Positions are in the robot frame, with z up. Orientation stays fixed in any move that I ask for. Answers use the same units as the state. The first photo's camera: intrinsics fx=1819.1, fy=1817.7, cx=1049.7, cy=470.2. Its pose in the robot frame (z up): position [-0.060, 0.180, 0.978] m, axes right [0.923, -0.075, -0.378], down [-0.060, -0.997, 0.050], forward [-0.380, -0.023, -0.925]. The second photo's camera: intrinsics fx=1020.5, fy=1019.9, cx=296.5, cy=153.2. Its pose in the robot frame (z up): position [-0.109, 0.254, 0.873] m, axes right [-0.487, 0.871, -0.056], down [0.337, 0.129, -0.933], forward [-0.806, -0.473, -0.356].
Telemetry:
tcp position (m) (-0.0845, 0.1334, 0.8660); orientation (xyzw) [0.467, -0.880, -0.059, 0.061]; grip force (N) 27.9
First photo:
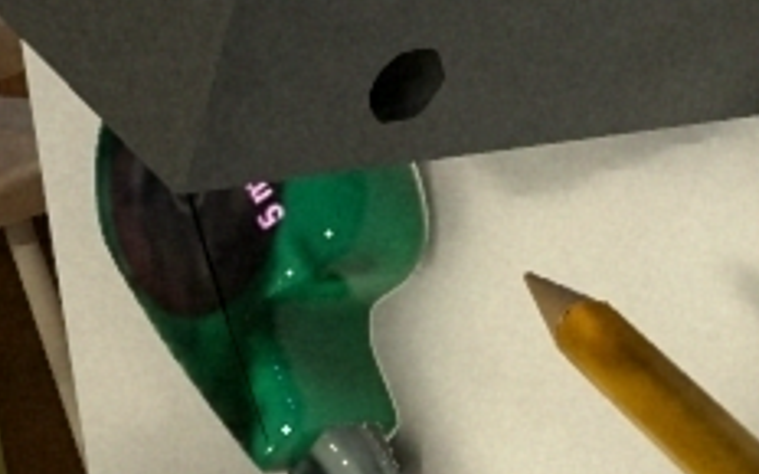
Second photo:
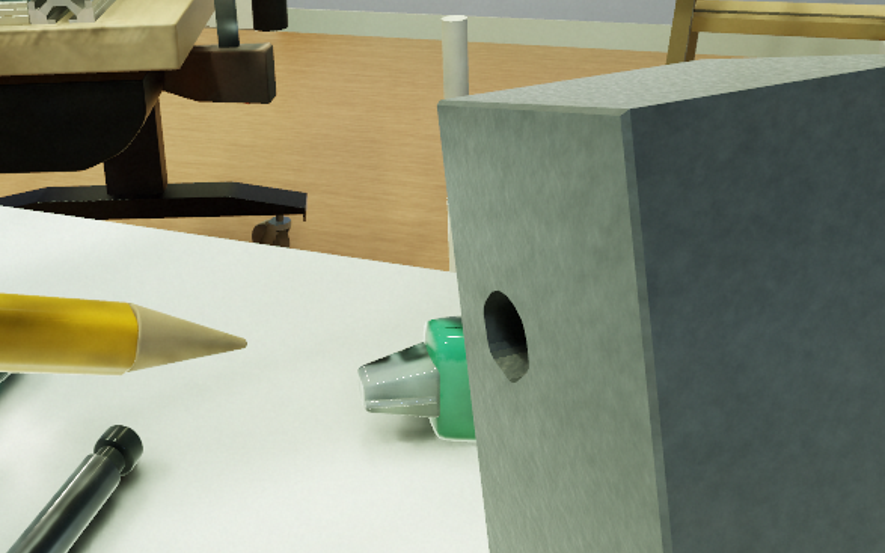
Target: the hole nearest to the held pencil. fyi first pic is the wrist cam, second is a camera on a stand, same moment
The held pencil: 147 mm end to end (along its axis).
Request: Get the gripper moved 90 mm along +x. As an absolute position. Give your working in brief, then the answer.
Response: Now at (-0.0845, 0.1334, 0.8660)
Move by (0.0900, 0.0000, 0.0000)
x: -0.0845 + 0.0900 = 0.0055
y: 0.1334 + 0.0000 = 0.1334
z: 0.8660 + 0.0000 = 0.8660
So: (0.0055, 0.1334, 0.8660)

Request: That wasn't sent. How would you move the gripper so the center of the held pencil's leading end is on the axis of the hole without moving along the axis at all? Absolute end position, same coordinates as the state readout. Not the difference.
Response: (-0.0806, 0.1375, 0.8636)
